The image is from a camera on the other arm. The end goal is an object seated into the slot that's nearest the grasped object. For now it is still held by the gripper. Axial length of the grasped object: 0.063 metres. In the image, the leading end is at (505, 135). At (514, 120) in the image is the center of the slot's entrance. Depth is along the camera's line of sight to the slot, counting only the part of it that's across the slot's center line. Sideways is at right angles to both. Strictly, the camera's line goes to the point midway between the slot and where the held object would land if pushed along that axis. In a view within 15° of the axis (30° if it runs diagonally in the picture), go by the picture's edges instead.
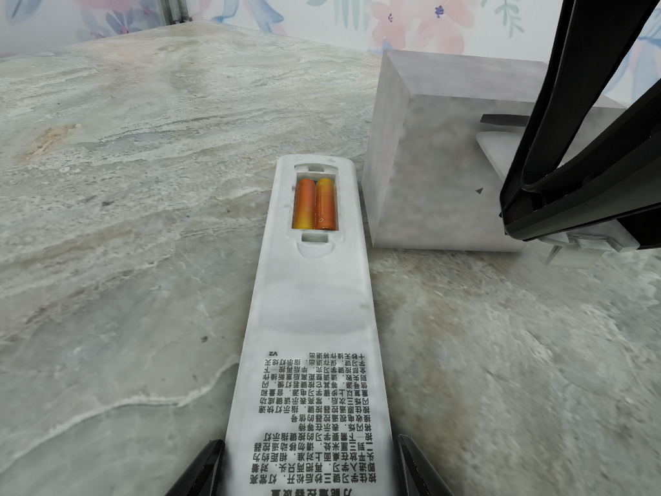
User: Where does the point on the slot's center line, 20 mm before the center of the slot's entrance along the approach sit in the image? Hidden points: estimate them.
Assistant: (541, 145)

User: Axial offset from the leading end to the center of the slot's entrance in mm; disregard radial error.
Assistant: 2.5 mm

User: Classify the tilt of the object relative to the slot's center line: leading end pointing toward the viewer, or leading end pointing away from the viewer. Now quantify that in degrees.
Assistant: 5° away

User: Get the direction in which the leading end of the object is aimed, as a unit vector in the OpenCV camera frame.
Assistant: [0.06, -0.70, 0.71]

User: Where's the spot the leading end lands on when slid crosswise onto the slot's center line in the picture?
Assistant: (517, 123)

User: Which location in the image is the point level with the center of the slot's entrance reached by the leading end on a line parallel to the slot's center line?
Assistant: (502, 132)

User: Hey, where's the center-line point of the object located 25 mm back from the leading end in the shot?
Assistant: (531, 168)

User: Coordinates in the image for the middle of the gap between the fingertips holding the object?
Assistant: (564, 216)
